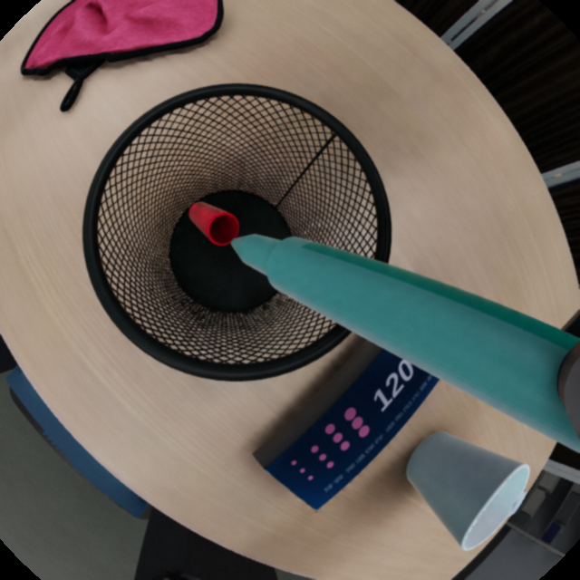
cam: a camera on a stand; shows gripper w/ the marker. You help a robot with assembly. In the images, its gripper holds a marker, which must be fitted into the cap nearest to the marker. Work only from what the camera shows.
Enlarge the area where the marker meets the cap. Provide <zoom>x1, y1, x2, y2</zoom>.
<zoom>160, 170, 280, 290</zoom>
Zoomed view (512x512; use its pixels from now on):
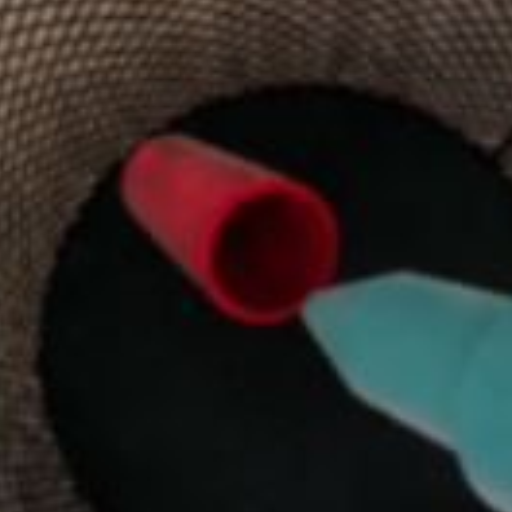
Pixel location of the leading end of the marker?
(315, 308)
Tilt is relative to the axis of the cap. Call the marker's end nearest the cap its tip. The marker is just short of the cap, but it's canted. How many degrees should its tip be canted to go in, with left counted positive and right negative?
-4.1°
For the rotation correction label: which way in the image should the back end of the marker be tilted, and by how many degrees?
Left, 4.1°
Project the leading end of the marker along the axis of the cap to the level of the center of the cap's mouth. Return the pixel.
(232, 246)
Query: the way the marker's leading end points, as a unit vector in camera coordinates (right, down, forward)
[-0.61, -0.32, 0.72]
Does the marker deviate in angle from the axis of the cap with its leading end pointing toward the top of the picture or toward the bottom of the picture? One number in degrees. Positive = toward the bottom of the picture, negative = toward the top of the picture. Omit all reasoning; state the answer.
6.0
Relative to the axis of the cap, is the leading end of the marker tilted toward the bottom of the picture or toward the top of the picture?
down
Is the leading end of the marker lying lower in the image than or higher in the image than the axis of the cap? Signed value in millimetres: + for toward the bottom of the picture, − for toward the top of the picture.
-2
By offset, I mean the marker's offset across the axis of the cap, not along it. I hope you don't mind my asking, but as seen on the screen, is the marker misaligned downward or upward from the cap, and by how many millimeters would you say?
Upward, 2 mm
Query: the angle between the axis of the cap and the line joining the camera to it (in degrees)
25.5°
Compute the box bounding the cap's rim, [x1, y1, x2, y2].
[212, 192, 328, 312]
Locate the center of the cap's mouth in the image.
(271, 253)
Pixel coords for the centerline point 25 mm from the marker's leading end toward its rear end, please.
(467, 368)
